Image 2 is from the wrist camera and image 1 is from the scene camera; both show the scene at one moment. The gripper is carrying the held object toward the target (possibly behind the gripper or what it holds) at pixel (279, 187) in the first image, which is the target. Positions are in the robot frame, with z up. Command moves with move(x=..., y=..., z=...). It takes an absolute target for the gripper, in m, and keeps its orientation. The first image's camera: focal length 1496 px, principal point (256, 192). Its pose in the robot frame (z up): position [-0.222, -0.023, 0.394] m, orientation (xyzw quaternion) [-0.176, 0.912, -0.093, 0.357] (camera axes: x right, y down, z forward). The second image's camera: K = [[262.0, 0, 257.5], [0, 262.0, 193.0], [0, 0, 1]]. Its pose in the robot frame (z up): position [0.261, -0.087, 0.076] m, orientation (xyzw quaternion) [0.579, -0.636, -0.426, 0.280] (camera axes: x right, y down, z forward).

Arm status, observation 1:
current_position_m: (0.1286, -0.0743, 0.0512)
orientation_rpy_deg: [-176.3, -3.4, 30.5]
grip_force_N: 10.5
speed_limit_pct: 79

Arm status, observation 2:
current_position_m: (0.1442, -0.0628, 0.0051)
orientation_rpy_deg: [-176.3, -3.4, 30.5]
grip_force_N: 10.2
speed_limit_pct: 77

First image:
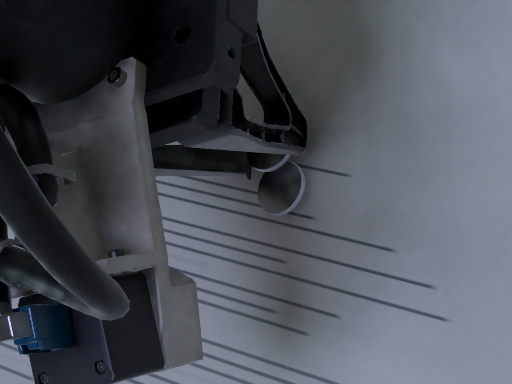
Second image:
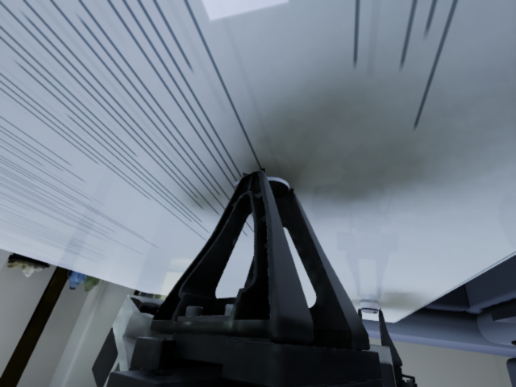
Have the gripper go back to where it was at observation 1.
move(x=0.1286, y=-0.0743, z=0.0512)

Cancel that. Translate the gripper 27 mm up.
move(x=0.1442, y=-0.0628, z=0.0321)

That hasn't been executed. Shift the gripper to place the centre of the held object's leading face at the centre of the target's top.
move(x=0.1353, y=-0.0503, z=0.0042)
